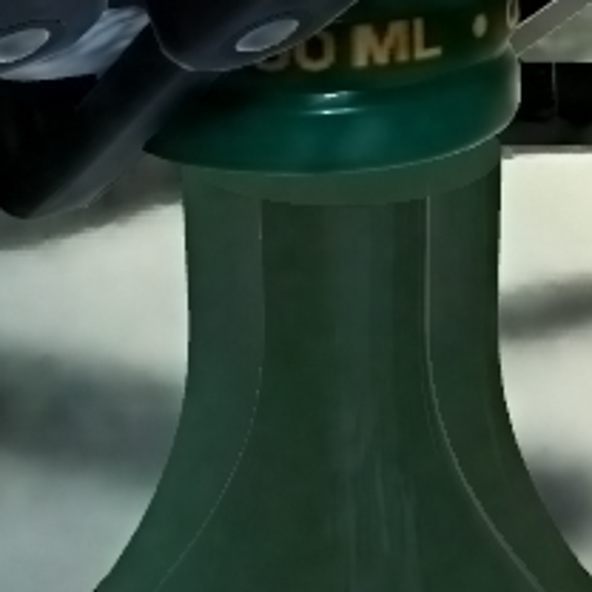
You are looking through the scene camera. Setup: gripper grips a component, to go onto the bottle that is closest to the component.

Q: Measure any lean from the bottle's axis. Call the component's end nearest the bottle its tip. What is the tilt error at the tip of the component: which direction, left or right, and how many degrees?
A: Right, 2°
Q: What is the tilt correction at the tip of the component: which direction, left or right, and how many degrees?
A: Left, 2°
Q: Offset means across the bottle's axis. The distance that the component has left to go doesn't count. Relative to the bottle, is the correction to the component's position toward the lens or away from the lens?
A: Away from the lens
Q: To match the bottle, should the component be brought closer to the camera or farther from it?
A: Farther
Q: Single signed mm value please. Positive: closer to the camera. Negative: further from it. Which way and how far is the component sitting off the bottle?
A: 2.0
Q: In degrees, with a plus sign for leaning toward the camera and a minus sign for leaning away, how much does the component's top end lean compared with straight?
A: -4°
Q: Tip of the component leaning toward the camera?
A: Yes
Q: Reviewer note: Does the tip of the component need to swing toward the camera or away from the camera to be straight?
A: The tip needs to swing 4° away from the camera.
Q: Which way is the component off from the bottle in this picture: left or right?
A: left
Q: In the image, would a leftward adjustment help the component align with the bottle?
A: No
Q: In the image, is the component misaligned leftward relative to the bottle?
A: Yes
